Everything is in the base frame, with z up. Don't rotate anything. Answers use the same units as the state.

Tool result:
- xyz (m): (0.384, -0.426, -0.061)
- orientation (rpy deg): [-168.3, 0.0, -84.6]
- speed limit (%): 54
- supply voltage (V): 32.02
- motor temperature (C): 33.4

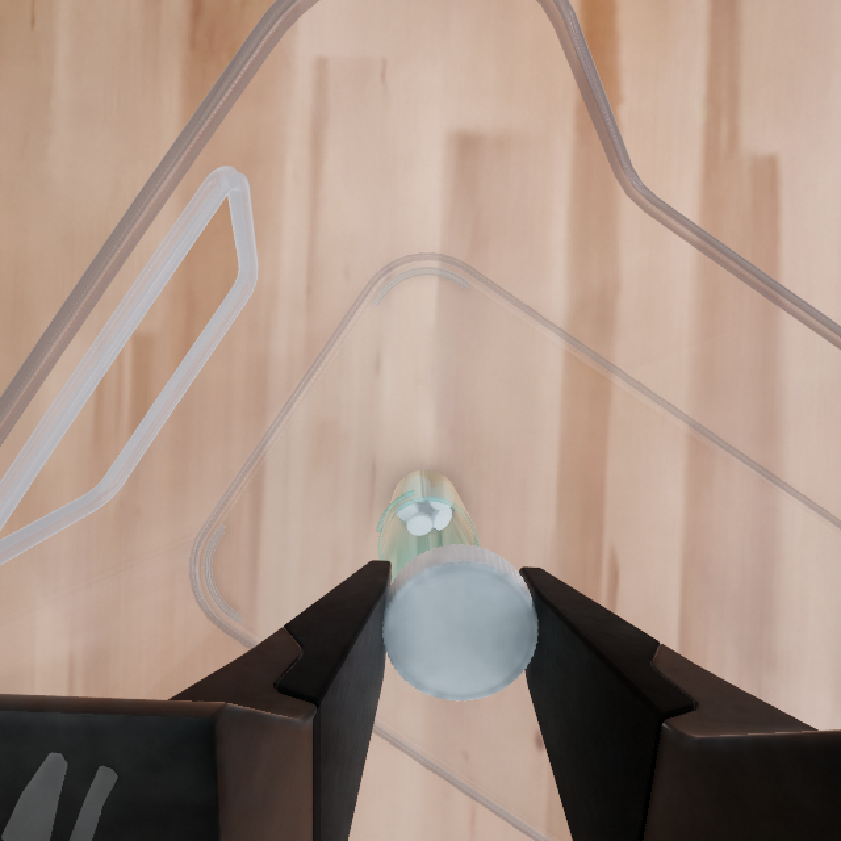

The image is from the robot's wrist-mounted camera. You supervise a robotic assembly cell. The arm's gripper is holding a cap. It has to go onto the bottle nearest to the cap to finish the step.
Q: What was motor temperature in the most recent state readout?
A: 33.4 C
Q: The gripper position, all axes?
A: (0.384, -0.426, -0.061)
